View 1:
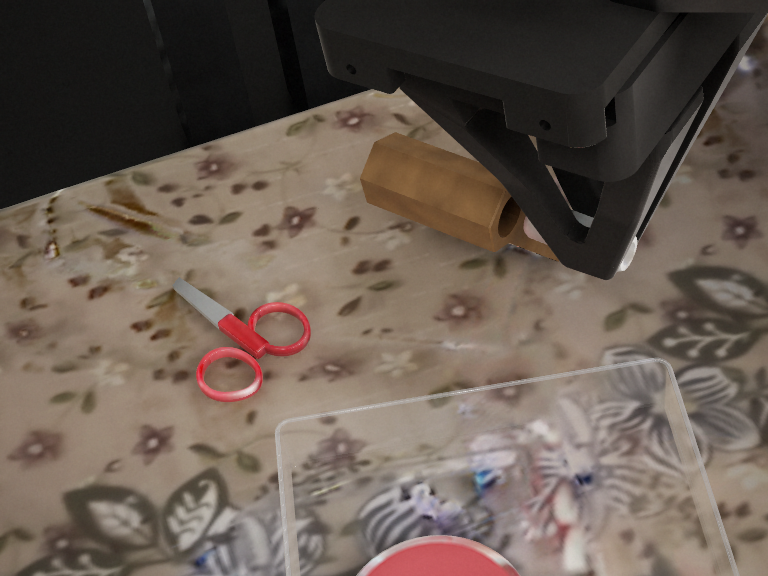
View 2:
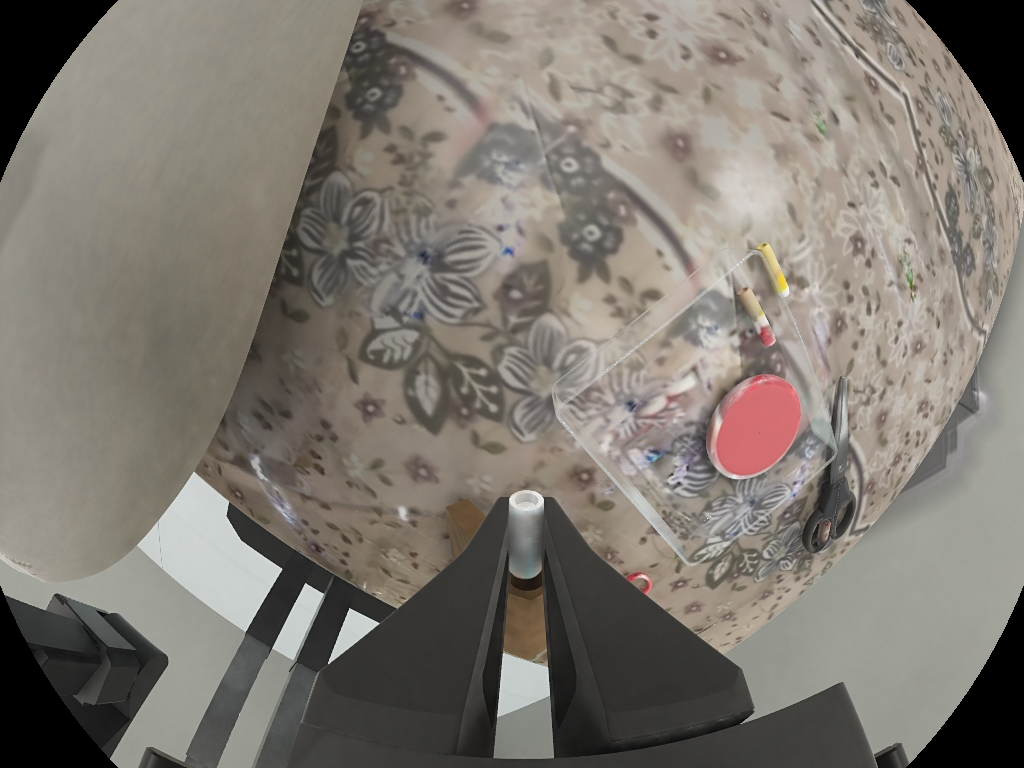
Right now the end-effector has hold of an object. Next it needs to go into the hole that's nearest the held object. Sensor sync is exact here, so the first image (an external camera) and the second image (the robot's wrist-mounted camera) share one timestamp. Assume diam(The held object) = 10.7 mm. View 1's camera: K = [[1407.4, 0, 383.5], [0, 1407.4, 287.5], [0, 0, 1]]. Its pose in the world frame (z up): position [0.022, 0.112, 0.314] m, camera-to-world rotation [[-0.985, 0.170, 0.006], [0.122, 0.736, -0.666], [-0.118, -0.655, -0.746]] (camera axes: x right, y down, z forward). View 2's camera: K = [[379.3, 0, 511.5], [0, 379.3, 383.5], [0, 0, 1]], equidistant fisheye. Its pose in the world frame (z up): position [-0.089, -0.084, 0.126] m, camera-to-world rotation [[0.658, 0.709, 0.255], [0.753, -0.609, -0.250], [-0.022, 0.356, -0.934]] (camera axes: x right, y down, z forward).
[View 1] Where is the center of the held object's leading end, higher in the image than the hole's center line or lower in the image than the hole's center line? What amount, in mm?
higher, 1.8 mm
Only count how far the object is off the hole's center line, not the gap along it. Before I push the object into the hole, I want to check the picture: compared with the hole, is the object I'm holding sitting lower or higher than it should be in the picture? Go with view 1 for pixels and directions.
higher
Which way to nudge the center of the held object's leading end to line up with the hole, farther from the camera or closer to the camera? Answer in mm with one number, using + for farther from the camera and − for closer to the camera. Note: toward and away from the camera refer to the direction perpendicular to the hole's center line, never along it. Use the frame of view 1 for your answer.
+1.1
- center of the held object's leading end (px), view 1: (532, 216)
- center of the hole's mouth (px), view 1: (509, 215)
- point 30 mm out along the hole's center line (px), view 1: (611, 254)
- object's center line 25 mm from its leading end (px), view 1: (617, 249)
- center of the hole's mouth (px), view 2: (527, 576)
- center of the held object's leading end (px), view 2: (525, 568)
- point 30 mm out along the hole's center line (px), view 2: (528, 509)
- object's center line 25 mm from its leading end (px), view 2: (526, 509)
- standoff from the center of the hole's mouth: 6.5 mm
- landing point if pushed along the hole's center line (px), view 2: (524, 581)
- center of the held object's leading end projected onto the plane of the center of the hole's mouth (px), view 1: (510, 208)
